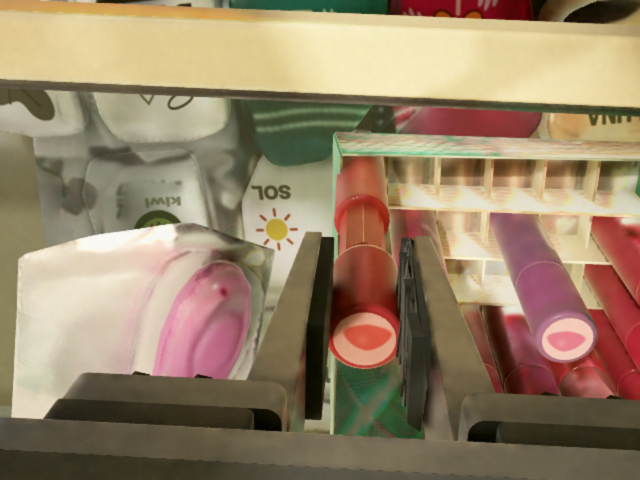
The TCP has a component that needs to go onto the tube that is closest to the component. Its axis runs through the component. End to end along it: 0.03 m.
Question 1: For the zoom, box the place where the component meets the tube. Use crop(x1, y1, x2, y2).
crop(250, 180, 440, 370)
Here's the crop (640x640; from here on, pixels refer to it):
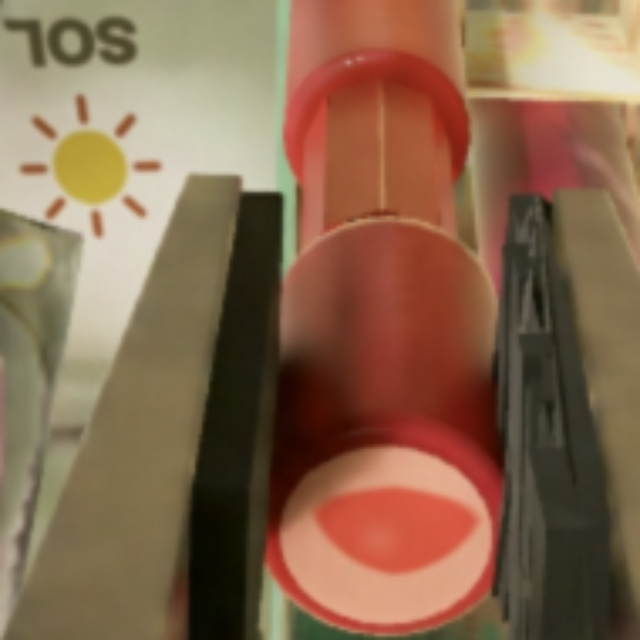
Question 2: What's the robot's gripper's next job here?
Move the component 2.2 mm further from the camera. Then guide it straight on.
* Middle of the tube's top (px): [379, 280]
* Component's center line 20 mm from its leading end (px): [386, 453]
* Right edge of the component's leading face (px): [498, 313]
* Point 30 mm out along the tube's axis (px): [383, 487]
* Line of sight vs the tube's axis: 28.5°
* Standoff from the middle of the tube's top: 9.5 mm
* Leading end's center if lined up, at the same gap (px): [381, 339]
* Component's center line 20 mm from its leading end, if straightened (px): [390, 456]
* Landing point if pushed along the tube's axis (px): [385, 256]
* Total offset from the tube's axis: 2.3 mm
